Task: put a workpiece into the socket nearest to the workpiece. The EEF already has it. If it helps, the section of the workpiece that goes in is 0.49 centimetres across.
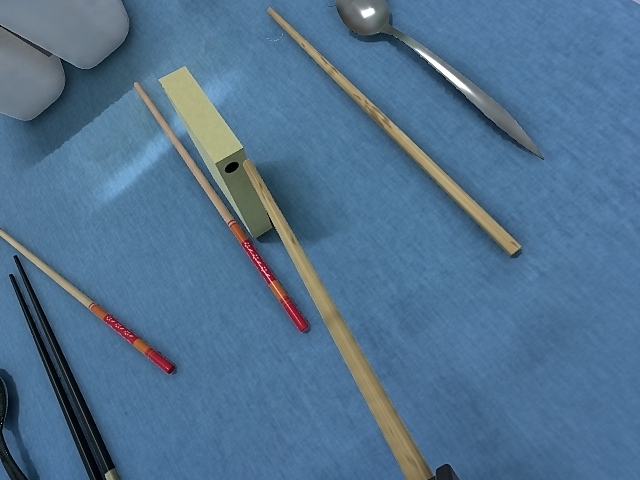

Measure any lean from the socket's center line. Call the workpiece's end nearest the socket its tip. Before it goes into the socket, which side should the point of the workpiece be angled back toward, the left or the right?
It should be angled back toward the left.

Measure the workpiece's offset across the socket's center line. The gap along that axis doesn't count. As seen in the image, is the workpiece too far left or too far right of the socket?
Too far right

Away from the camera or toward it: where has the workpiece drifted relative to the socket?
Toward it

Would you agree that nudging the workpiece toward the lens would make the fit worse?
Yes

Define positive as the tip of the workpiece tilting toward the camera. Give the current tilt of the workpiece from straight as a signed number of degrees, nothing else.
-8

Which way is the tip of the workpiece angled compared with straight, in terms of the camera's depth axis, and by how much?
Away from the camera, 8°

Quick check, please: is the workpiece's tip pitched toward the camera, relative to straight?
No
